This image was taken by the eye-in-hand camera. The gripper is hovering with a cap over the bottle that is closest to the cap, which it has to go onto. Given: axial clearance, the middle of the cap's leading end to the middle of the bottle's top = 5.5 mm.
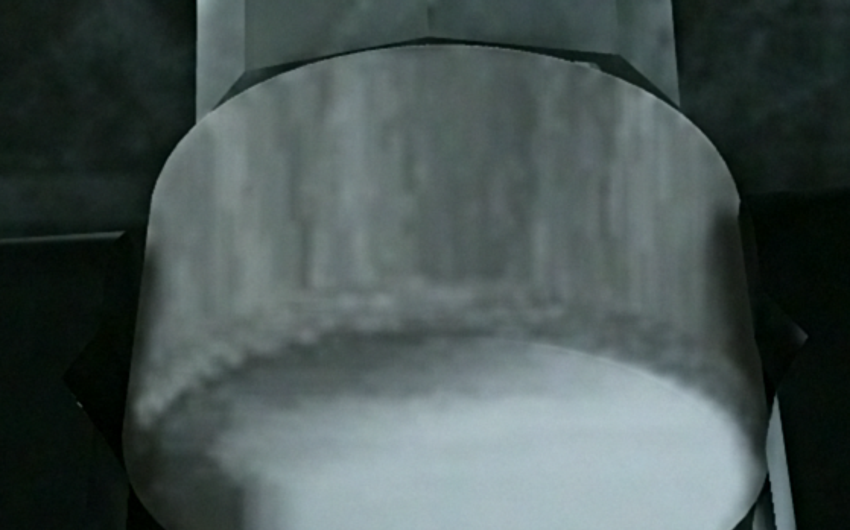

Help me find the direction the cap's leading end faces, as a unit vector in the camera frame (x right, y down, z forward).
[0.02, -0.76, 0.65]
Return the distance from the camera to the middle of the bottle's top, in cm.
9.2 cm
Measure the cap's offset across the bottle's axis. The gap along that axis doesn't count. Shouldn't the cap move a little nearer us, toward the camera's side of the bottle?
Yes
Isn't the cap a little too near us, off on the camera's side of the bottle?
No
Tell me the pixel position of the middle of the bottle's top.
(436, 118)
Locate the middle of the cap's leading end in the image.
(443, 232)
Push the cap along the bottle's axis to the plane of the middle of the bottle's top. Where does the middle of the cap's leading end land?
(439, 128)
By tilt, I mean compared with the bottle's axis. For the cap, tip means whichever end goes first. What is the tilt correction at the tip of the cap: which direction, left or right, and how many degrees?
Left, 2°
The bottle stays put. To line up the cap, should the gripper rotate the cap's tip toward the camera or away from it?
Rotate the tip 21° toward the camera.
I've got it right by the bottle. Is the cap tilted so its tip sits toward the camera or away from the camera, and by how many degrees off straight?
Tip away from the camera, 21°
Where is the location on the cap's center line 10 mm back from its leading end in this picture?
(444, 407)
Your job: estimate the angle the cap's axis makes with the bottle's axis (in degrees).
22 deg
